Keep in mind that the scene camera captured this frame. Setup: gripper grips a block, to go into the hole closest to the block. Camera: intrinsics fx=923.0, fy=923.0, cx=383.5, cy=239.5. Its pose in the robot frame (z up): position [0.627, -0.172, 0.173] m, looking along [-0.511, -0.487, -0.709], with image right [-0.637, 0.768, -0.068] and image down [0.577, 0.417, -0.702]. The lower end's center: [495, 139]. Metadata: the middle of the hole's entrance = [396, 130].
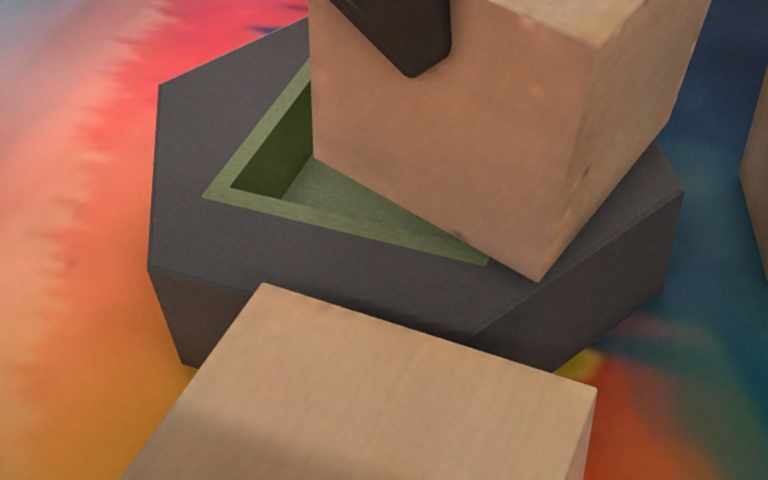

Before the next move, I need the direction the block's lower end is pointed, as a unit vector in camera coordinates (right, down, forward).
[-0.03, 0.65, 0.76]

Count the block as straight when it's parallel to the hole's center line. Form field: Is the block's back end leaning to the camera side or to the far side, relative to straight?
The back end leans 4° to the camera side.

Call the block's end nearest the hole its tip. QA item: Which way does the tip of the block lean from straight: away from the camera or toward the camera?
The tip leans 4° away from the camera.

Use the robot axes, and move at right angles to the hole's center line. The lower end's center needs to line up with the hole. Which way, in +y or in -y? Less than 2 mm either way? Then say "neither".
-y

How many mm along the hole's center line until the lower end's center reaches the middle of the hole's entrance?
4.9 mm

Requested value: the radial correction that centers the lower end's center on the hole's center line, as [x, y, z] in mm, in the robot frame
[5.8, -24.4, 0.0]

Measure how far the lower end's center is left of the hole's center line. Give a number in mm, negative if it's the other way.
-22.8

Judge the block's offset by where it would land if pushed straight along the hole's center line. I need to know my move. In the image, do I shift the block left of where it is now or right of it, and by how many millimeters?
Left of it, 22.8 mm

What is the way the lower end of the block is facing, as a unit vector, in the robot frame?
[0.00, -0.12, -0.99]

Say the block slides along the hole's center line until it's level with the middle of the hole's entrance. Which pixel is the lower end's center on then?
[495, 155]

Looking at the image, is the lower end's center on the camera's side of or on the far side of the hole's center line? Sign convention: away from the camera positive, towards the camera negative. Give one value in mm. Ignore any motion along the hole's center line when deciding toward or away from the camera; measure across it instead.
-10.5

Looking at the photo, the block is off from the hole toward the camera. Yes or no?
Yes

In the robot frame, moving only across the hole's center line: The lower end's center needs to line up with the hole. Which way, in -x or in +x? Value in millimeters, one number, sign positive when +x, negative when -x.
5.8

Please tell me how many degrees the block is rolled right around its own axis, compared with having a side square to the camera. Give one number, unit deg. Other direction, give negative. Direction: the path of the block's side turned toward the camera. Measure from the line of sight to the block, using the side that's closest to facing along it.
-25

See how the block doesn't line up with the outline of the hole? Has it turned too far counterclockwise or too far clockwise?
clockwise

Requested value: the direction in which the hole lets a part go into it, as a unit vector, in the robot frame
[0.00, 0.00, -1.00]

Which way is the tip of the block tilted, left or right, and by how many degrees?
Left, 6 degrees
